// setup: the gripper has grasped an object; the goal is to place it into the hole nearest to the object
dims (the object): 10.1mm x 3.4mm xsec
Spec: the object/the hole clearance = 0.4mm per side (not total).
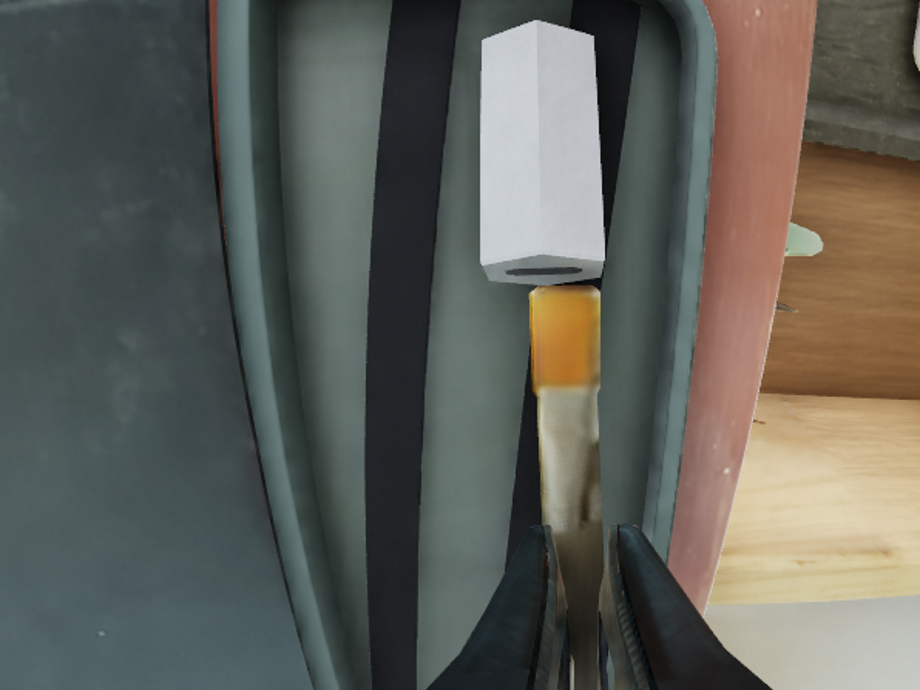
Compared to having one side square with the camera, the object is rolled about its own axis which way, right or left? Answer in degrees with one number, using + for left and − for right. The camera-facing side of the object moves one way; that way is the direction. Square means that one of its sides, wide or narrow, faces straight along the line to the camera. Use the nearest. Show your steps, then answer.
Across its leading end, its midline runs from [530, 286] to [598, 286]
Square to the camera, that would run from [529, 288] to [599, 285]
So it's rolled about 16° right
So: -16
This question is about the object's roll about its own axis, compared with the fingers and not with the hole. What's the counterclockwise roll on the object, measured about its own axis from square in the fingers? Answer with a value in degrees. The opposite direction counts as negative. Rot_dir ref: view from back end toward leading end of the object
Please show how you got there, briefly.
Across its leading end, its midline runs from [530, 286] to [598, 286]
Square in the fingers, that would run from [529, 288] to [599, 285]
So it's rolled about 15° clockwise
So: -15
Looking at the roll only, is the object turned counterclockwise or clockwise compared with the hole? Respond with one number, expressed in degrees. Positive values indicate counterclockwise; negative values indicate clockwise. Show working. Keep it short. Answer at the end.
Across its leading end, its midline runs from [530, 286] to [598, 286]
Matched to the hole, that would run from [529, 288] to [599, 285]
So it's rolled about 15° clockwise
So: -15
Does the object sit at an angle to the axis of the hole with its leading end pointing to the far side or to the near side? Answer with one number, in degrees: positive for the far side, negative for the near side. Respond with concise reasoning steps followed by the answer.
Leading end at [564, 286]
50 mm back along its center line: [577, 626]
If it were straight, that would be at [575, 637]
The difference has a component of 9.7 px to the far side
At about 1.85 px/mm, that's 9.7 / 1.85 = 5.2 mm
Its back end leans asin(5.2 / 50) = 6° that way, so its leading end points to the near side
So: -6
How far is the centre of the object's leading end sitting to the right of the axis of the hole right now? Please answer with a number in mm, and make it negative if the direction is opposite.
2.9
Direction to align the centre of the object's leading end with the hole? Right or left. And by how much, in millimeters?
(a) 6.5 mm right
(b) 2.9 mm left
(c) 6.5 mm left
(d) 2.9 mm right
b
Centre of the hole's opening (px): [543, 271]
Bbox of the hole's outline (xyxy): [505, 267, 582, 275]
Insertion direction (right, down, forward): [-0.03, -0.99, 0.15]
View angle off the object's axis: 84°
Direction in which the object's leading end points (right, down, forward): [-0.04, -1.00, 0.05]
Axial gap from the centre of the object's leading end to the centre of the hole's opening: 2.2 mm
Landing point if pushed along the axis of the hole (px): [564, 271]
